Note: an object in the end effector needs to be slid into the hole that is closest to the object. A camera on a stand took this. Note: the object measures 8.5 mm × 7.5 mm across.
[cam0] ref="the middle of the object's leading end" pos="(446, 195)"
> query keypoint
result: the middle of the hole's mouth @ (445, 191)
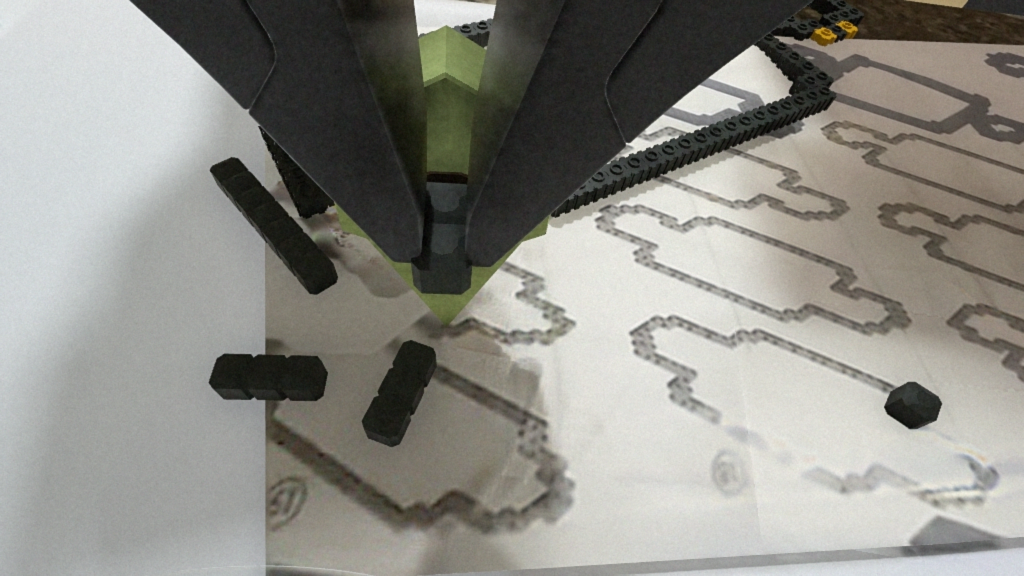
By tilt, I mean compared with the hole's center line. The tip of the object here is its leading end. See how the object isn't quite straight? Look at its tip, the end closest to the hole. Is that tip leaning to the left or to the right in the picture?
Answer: Right
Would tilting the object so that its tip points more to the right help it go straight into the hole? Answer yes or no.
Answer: no
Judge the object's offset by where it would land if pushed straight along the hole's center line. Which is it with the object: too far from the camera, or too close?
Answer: Too close to the camera, 7.4 mm.
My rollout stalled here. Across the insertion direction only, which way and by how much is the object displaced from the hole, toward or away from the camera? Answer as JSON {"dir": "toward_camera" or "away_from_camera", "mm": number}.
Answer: {"dir": "toward_camera", "mm": 7.4}
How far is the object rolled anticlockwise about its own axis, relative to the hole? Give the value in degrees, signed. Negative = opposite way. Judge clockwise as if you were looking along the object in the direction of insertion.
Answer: 0
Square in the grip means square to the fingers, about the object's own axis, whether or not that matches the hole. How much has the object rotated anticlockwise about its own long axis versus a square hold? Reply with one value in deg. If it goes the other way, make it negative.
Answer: +2
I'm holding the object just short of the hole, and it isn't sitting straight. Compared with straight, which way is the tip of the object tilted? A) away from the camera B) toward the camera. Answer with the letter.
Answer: B
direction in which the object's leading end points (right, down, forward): [-0.02, -0.87, 0.50]
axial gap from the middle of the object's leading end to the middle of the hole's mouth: 8.0 mm
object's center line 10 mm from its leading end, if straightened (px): (445, 245)
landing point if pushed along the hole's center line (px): (447, 160)
